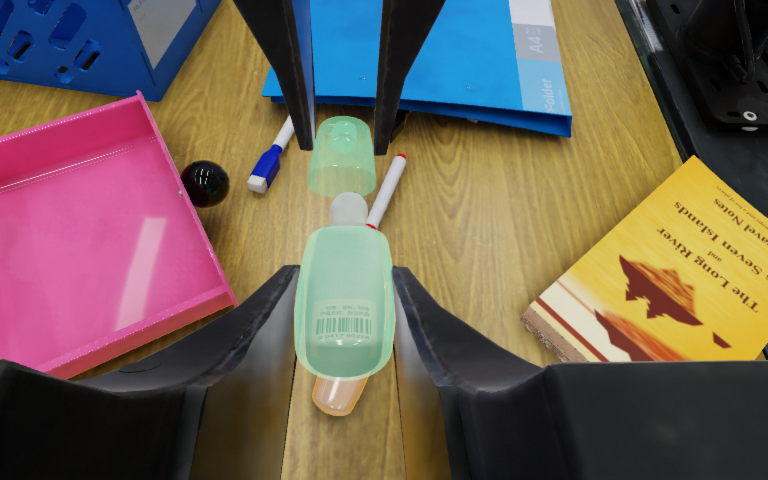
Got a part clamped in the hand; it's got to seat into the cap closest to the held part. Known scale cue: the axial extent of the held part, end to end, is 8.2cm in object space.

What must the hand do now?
Tilt the part's rear end 10° away from the camera, pivoting on its leading end. Shift the part 0.0032 m left and 0.0030 m towards the camera. Then guide it straight in.
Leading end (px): (350, 192)
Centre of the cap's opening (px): (341, 182)
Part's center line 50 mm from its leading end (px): (346, 278)
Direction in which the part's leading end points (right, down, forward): [-0.04, -0.57, 0.82]
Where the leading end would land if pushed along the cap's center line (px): (350, 189)
